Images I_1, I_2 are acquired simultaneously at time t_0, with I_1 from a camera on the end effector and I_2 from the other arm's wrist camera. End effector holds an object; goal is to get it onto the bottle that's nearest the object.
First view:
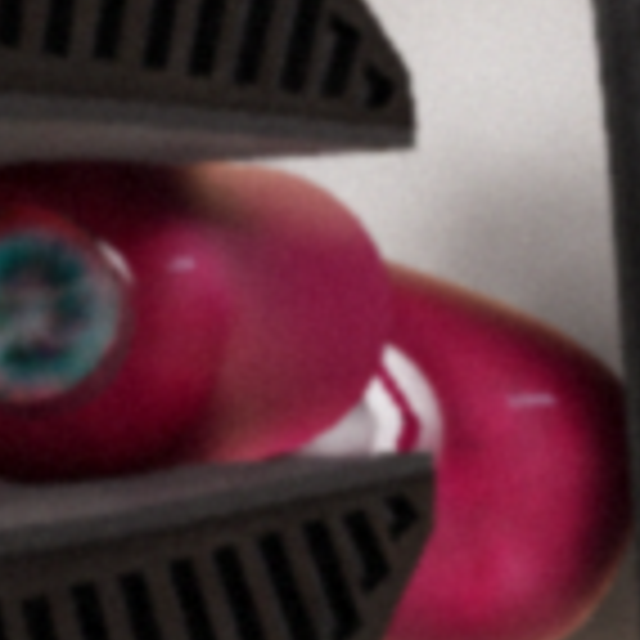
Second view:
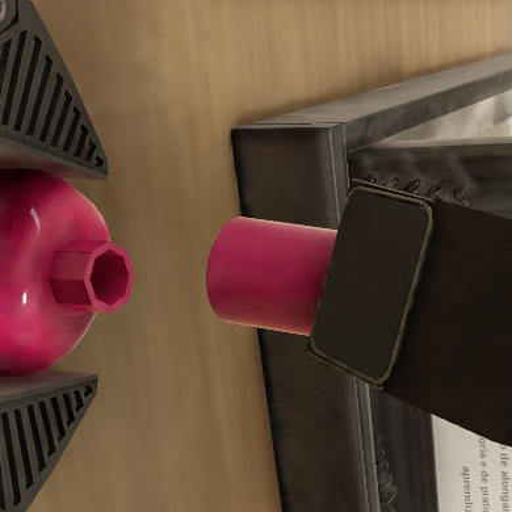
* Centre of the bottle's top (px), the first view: (298, 434)
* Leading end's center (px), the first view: (242, 311)
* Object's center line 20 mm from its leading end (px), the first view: (137, 317)
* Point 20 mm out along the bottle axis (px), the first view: (239, 422)
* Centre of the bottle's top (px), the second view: (110, 277)
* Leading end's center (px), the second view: (232, 269)
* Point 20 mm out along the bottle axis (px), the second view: (198, 282)
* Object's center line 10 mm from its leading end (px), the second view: (285, 277)
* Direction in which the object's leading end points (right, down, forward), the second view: [-0.94, -0.16, 0.30]
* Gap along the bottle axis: 31 mm
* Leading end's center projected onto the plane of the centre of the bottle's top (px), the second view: (87, 262)
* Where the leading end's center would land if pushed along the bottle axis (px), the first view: (334, 342)

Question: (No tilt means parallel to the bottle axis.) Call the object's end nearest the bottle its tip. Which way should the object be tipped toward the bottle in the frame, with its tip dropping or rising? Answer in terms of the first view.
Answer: dropping

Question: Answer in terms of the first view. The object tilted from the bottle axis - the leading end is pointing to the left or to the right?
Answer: Right

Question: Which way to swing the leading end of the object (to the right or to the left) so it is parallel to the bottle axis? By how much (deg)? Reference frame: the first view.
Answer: 5 degrees left

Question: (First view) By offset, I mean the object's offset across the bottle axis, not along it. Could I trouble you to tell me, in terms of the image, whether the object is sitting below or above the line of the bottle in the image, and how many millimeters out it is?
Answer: Above, 6 mm

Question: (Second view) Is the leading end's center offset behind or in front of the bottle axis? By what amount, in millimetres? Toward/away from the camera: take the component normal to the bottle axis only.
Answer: 6 mm in front

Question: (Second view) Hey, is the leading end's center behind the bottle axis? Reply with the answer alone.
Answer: No
